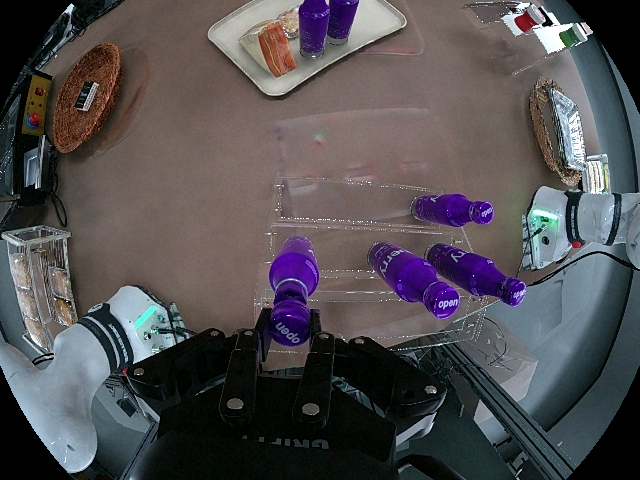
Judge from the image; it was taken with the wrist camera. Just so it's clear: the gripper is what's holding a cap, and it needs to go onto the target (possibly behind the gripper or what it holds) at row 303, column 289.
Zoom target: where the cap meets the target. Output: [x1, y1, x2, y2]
[230, 260, 330, 360]
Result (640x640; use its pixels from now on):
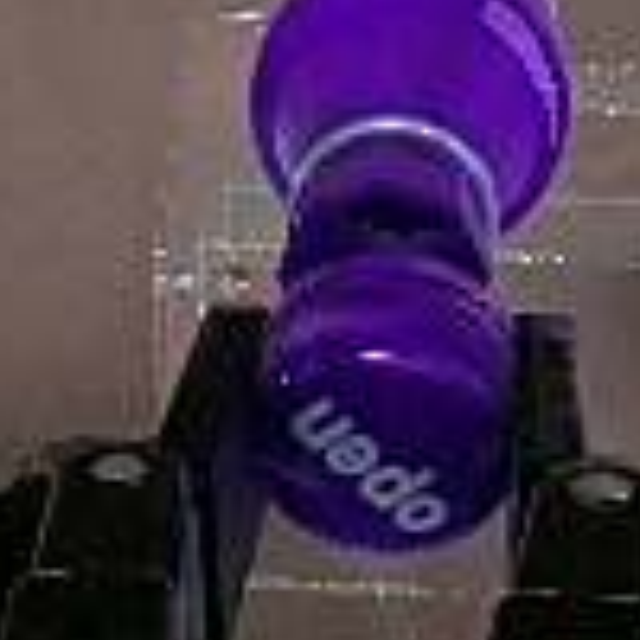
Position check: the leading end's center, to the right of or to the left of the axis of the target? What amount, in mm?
right, 2 mm
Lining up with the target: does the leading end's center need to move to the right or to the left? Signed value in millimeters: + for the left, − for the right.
+2
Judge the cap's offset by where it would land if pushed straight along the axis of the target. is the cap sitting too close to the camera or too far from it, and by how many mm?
too far from the camera, 7 mm
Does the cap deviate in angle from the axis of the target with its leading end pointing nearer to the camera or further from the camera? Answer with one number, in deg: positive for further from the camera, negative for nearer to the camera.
-8.3
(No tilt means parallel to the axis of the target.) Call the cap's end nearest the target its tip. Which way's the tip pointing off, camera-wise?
Toward the camera.
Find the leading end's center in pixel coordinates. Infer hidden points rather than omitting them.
x=392, y=363
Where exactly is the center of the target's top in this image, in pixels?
x=383, y=277
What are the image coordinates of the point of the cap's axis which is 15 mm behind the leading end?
x=381, y=447
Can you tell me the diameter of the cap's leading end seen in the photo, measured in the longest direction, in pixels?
265 px
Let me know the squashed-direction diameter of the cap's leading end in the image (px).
210 px
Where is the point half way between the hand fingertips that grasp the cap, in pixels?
x=393, y=393
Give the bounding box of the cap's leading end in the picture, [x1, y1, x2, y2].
[261, 252, 524, 464]
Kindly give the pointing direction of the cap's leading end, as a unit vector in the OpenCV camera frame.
[-0.03, -0.29, 0.96]
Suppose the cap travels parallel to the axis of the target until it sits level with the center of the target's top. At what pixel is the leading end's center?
x=395, y=337
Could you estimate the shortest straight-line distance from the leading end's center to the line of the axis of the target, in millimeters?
8 mm
